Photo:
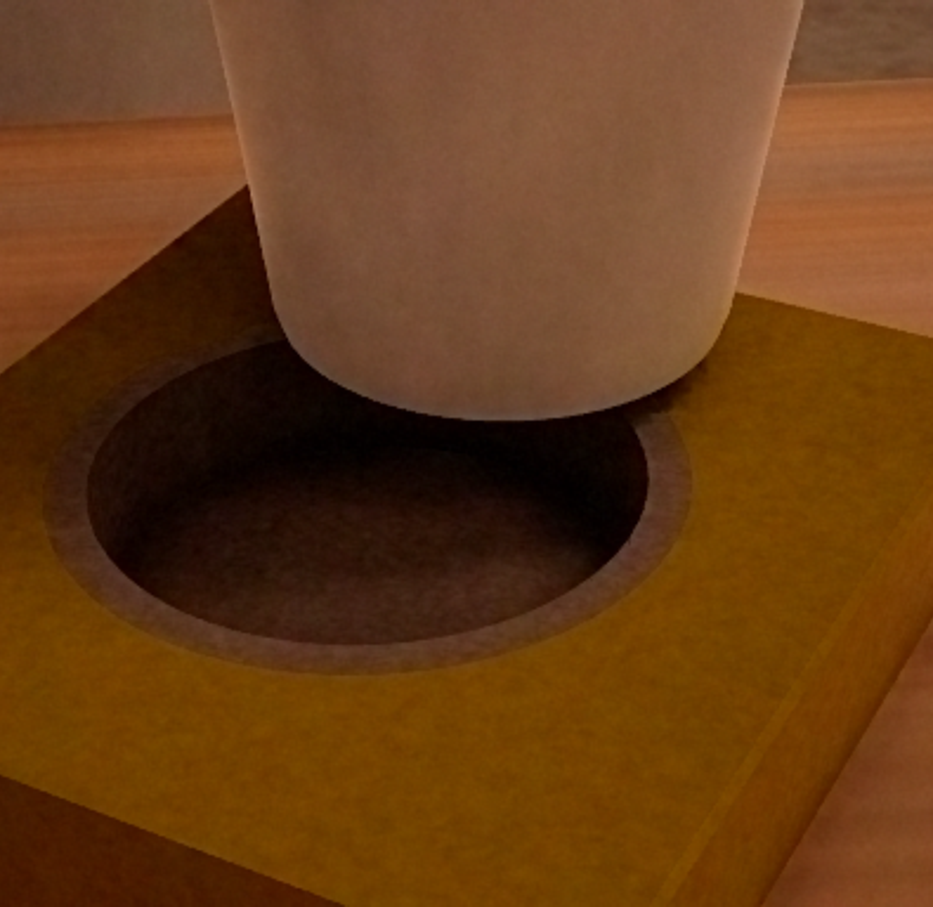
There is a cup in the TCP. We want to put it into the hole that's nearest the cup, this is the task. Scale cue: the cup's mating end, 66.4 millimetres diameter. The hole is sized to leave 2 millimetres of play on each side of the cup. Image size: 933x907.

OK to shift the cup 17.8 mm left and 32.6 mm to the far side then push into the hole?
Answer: No. That move goes the wrong way. Shift the cup 17.8 mm left and 32.6 mm to the near side. Then guide it straight in.

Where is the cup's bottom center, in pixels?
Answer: x=500, y=301

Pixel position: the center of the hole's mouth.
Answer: x=366, y=471

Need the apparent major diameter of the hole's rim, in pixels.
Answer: 560 px

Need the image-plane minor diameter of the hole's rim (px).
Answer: 314 px

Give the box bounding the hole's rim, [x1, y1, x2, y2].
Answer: [86, 330, 646, 644]

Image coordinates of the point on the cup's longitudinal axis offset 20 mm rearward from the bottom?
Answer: x=502, y=168

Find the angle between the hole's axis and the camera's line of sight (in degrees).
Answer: 56 degrees

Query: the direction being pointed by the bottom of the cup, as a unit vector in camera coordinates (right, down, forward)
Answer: [0.02, 0.83, 0.55]

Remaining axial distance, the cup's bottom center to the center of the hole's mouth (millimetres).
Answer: 5.6 mm

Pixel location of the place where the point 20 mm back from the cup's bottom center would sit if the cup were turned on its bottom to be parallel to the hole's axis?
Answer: x=500, y=167

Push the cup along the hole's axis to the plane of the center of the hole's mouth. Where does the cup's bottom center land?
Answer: x=500, y=336

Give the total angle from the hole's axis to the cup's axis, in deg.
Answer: 1 degree
